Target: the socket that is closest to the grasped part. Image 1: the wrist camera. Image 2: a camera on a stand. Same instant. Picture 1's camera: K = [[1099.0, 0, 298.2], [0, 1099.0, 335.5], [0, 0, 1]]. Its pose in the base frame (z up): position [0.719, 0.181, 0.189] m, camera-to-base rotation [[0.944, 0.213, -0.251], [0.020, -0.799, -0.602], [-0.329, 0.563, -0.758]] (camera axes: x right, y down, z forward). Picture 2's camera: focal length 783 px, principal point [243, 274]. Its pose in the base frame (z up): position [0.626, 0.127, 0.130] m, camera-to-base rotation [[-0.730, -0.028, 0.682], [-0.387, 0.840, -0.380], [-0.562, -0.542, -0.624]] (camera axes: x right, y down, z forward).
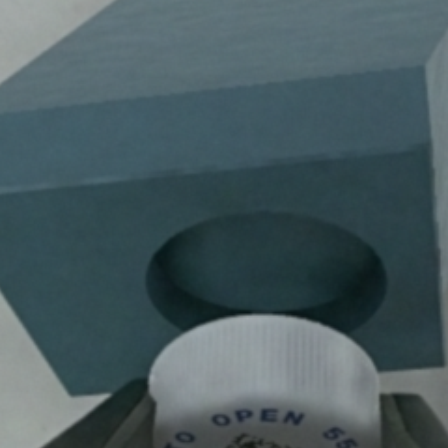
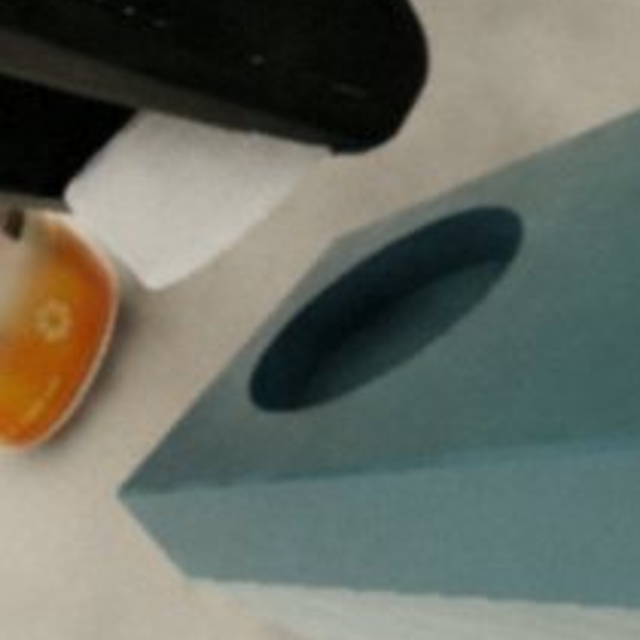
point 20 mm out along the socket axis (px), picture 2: [269, 154]
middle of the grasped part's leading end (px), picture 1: [264, 389]
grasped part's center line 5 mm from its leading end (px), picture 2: [219, 146]
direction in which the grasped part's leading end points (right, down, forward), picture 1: [0.00, -0.76, 0.64]
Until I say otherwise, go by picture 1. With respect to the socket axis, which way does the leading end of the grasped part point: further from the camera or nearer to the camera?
further
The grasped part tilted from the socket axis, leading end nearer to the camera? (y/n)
no
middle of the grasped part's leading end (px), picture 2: [252, 182]
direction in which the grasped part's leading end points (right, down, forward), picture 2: [0.67, 0.69, 0.26]
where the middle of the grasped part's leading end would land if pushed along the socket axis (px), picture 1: [266, 272]
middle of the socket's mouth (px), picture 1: [266, 287]
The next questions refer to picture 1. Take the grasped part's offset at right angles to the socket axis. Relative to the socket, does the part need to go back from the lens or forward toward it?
Back from the lens, 3.8 mm.
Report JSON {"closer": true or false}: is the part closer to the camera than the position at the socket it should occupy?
{"closer": true}
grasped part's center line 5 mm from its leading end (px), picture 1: [263, 420]
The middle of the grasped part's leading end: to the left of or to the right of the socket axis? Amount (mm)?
0.1 mm left
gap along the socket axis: 19.0 mm
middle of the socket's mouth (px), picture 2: [376, 303]
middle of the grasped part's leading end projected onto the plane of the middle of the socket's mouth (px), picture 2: [357, 325]
